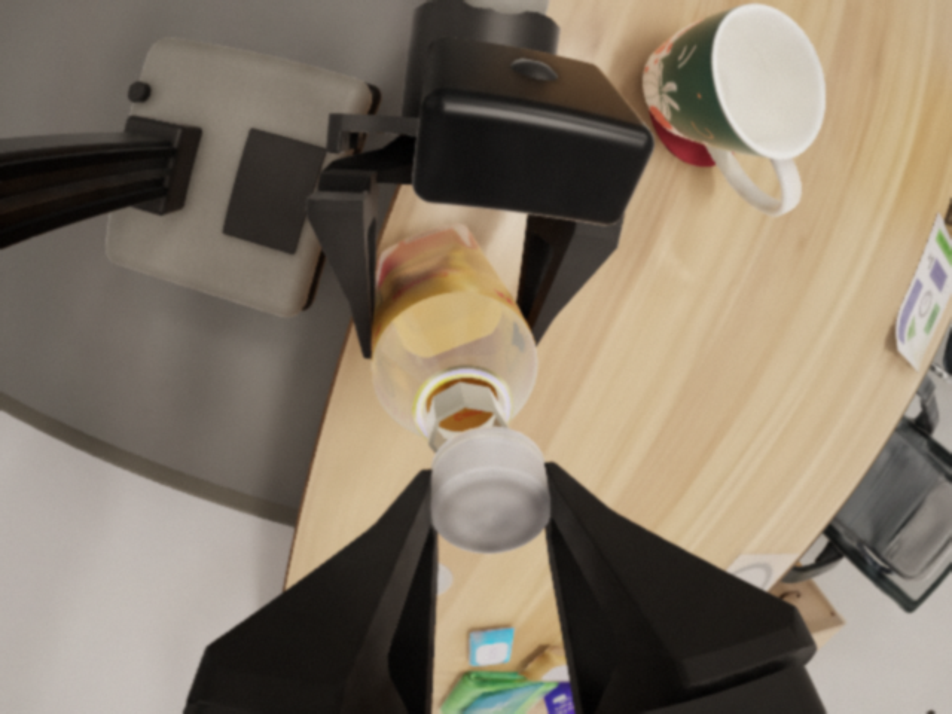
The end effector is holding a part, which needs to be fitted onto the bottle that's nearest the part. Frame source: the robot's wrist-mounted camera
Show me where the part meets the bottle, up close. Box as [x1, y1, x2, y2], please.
[370, 340, 590, 560]
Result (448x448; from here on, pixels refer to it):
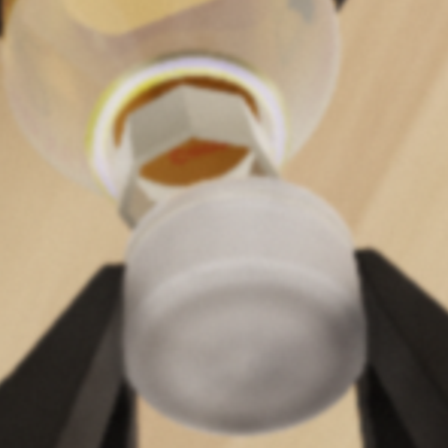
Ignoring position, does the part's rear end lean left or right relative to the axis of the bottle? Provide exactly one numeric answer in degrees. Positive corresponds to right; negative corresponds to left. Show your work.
Leading end at [240, 272]
10 mm back along its center line: [243, 326]
If it were straight, that would be at [253, 325]
The difference has a component of 9.8 px left
At about 8.45 px/mm, that's 9.8 / 8.45 = 1.2 mm
Its rear end leans asin(1.2 / 10) = 7° that way, so its leading end points right
Answer: -7
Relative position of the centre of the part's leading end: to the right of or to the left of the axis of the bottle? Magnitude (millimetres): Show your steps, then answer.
Leading end at [240, 272], bottle at [201, 199]
Gap along the axis ≈ 16.7 mm
Pushed straight on, it lands at [221, 197]
Its miss has a component of 19.7 px right
Scale that way ≈ 7.05 px/mm
Offset = 19.7 / 7.05 = 2.8 mm
Answer: right, 2.8 mm
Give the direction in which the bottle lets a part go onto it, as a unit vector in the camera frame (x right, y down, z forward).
[-0.14, -0.42, 0.90]
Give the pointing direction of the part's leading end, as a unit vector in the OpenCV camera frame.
[-0.02, -0.42, 0.91]
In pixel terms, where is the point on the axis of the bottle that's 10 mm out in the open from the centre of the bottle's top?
[211, 243]
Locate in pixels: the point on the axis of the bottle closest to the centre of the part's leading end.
[218, 275]
